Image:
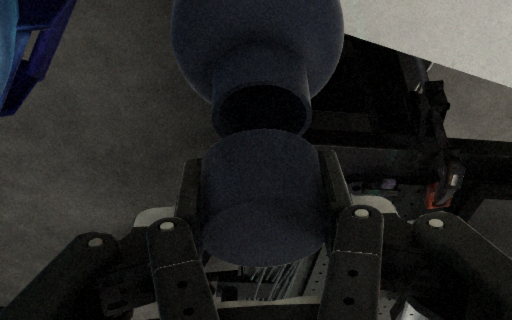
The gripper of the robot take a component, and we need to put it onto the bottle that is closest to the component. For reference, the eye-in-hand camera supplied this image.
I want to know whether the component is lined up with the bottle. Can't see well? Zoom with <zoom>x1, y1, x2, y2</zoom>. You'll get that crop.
<zoom>130, 40, 390, 300</zoom>
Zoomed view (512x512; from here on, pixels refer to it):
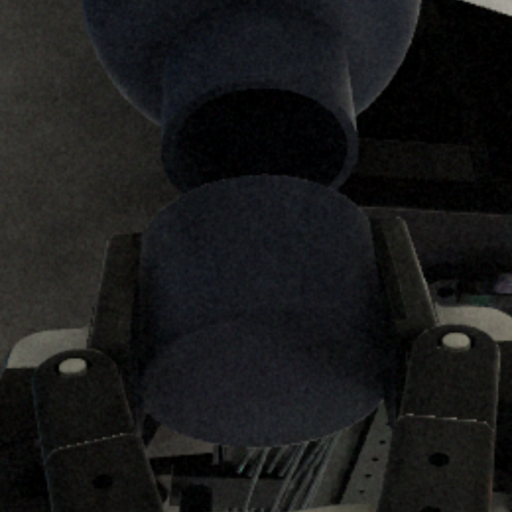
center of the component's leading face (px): (256, 252)
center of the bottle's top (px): (260, 153)
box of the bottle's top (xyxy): [160, 79, 357, 218]
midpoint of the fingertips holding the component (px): (257, 269)
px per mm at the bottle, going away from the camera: 3.8
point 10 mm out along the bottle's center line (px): (262, 194)
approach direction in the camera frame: [-0.03, -0.77, 0.64]

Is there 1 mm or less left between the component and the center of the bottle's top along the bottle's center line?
no
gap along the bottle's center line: 18 mm
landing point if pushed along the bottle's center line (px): (253, 179)
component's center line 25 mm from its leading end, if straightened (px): (262, 370)

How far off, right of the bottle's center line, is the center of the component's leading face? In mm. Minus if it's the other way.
-1

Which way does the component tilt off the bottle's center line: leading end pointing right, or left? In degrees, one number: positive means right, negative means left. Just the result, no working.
-1

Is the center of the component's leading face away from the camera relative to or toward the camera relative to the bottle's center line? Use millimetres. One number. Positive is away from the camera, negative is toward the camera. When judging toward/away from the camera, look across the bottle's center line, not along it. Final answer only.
7

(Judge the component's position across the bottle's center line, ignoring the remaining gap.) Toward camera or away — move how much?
7 mm toward the camera.
